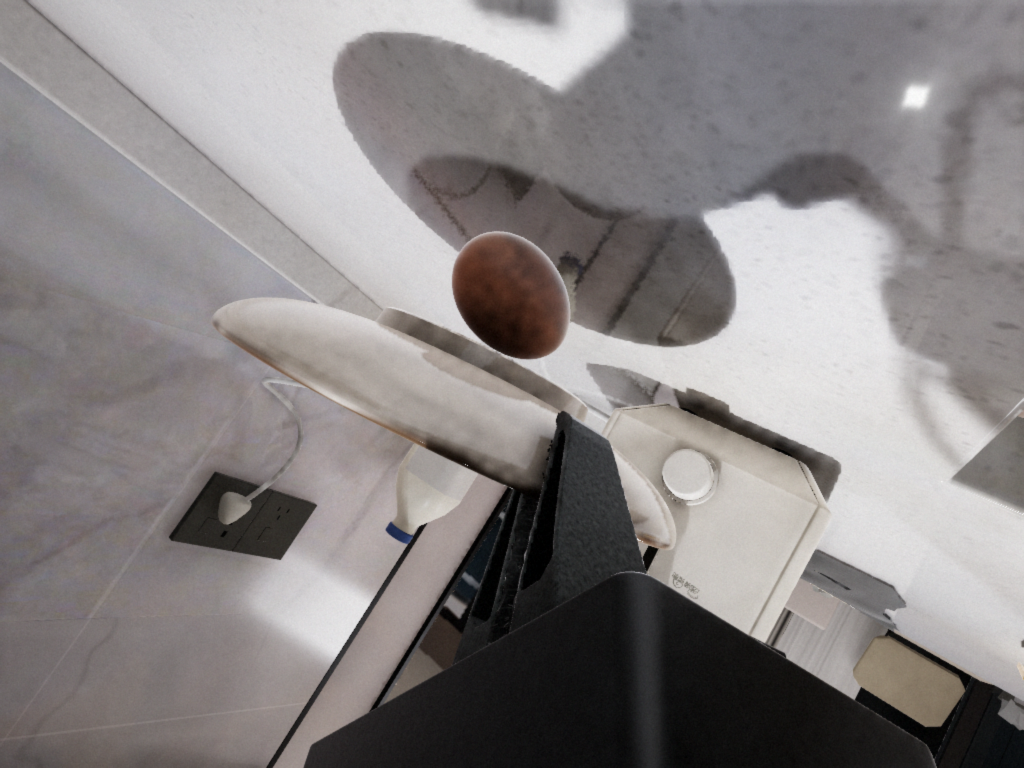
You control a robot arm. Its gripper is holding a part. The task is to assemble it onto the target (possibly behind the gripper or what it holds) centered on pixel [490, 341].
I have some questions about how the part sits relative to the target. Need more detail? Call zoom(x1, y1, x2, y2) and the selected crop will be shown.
zoom(350, 240, 620, 510)
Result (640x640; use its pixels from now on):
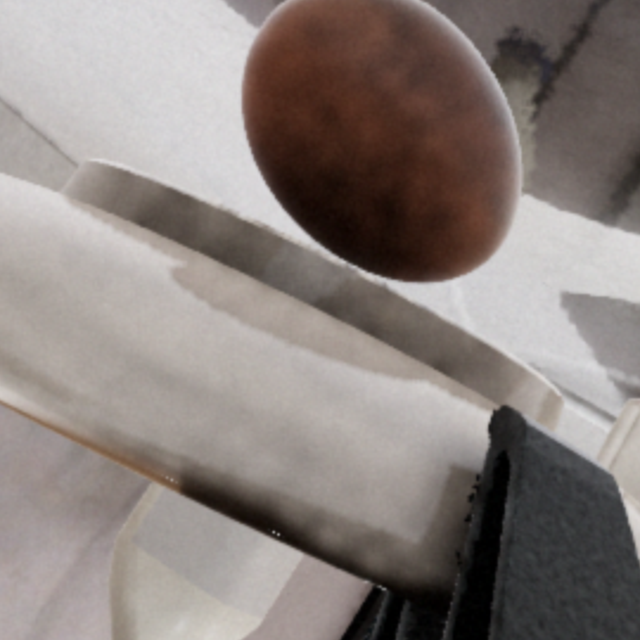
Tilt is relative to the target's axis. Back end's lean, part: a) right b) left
a
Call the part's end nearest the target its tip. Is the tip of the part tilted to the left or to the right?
The tip is tilted to the left.
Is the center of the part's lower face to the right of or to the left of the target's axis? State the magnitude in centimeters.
0.4 cm right
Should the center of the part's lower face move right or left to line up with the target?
Left
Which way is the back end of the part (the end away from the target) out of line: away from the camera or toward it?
Away from the camera
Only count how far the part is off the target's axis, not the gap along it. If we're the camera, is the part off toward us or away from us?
toward us
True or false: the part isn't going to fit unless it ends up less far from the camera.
False
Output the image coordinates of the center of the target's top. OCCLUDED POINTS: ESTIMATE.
(331, 240)
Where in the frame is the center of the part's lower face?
(329, 284)
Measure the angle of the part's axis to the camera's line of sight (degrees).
85
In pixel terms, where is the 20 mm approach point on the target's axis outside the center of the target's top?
(267, 339)
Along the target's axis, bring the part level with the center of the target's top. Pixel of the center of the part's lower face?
(353, 248)
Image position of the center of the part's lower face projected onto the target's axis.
(308, 276)
